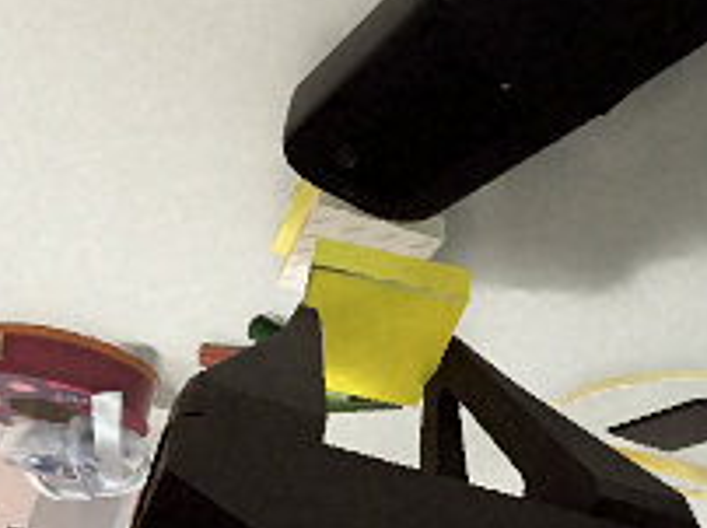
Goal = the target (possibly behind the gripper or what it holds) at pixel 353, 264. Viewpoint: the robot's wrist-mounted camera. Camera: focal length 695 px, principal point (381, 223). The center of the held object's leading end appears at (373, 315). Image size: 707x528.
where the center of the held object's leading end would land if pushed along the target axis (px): (384, 227)
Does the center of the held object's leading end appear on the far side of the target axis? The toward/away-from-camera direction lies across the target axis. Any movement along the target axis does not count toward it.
no
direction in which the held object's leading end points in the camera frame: [0.10, -0.69, 0.71]
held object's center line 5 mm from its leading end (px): (371, 331)
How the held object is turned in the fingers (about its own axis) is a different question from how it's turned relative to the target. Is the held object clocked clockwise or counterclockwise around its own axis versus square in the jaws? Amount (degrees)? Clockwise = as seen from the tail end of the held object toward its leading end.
9 deg counterclockwise
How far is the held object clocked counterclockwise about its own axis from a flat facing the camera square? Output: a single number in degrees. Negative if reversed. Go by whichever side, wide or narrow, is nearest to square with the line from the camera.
-7
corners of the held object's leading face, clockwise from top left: (316, 235), (471, 268), (419, 381), (291, 354)
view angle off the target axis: 59 deg
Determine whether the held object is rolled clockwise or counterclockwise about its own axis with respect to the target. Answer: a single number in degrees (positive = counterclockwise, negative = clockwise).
9
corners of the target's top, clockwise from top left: (318, 203), (443, 239), (381, 313), (277, 285)
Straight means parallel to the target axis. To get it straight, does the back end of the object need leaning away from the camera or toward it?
Away from the camera
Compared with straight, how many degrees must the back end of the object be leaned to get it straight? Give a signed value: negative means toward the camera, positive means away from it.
+11°
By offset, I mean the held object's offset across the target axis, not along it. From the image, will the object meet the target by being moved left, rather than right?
Yes
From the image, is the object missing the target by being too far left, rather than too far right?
No
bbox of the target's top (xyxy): [277, 203, 443, 313]
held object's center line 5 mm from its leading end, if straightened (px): (371, 333)
